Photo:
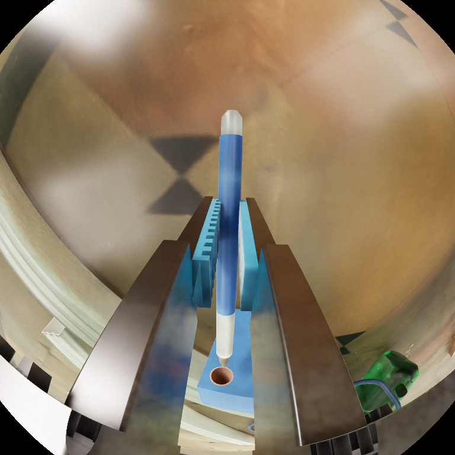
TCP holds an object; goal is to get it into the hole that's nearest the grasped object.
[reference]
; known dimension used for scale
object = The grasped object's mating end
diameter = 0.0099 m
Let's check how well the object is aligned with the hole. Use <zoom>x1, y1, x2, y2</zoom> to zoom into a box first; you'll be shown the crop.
<zoom>180, 310, 280, 410</zoom>
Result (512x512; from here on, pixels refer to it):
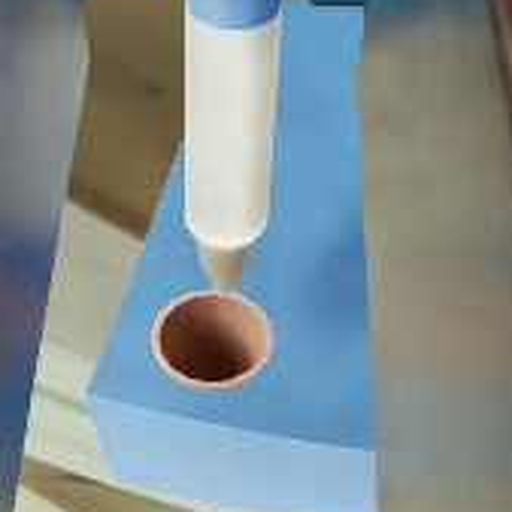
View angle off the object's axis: 36 deg
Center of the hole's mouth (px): (212, 337)
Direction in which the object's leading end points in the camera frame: [-0.03, 0.97, 0.22]
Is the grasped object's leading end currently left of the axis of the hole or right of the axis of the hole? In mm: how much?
1.9 mm right
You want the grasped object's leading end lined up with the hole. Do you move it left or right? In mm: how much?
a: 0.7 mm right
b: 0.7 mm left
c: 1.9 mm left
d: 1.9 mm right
c
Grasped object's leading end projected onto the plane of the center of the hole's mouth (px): (225, 337)
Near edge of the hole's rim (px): (214, 382)
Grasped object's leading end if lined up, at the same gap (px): (209, 295)
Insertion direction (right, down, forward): [0.01, 0.93, 0.36]
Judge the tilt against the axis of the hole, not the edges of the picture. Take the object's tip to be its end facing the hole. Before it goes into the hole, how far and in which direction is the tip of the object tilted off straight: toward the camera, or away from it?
8° toward the camera
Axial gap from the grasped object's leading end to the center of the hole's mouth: 13.8 mm
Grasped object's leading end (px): (223, 294)
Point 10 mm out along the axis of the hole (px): (210, 307)
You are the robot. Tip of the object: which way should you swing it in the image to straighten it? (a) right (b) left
a
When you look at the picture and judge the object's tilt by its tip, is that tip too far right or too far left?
The tip is too far left.
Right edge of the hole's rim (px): (266, 334)
